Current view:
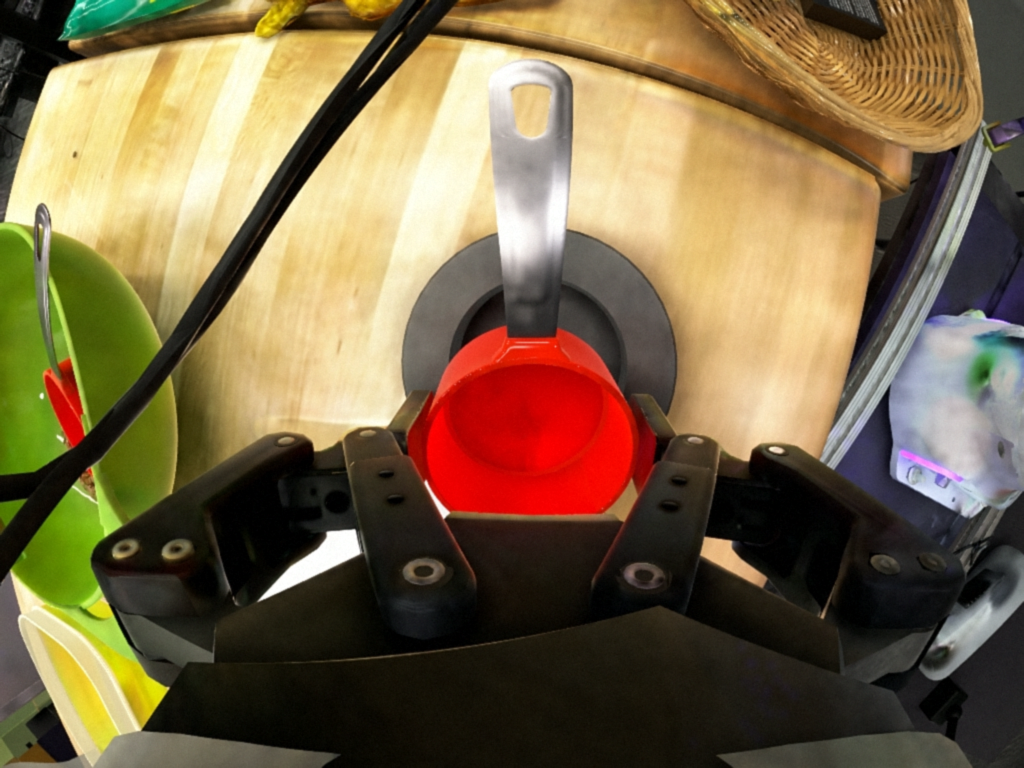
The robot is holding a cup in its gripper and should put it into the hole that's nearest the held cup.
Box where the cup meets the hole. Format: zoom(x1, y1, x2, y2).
zoom(400, 150, 800, 550)
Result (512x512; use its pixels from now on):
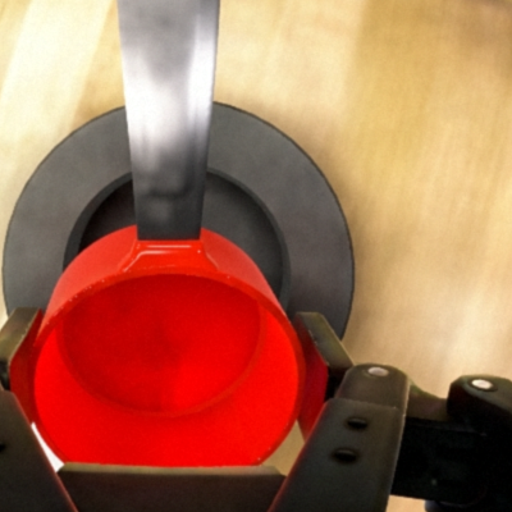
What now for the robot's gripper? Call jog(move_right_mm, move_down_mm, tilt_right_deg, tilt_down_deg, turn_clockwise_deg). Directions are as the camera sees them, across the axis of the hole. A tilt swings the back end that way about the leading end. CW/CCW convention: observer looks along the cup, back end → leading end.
jog(3.0, -12.1, -7, -18, 0)
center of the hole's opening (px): [175, 278]
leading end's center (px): [161, 328]
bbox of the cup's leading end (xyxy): [49, 220, 272, 418]
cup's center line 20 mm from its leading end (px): [165, 368]
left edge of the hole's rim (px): [62, 277]
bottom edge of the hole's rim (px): [174, 390]
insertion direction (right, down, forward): [0.11, -0.13, 0.99]
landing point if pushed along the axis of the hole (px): [164, 321]
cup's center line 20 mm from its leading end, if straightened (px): [154, 343]
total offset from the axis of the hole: 12.5 mm
